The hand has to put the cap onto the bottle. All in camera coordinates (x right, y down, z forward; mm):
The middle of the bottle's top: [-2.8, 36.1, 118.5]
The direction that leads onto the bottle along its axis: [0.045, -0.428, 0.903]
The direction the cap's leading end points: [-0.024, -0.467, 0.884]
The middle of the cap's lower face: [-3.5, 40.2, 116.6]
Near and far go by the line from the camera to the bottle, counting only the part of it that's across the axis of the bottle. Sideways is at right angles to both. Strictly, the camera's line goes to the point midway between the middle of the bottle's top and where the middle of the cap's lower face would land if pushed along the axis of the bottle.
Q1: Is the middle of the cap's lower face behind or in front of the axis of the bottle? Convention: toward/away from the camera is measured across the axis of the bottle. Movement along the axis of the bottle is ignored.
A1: behind
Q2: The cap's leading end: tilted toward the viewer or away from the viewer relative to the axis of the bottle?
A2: toward
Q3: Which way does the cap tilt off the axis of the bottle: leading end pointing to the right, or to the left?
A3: left
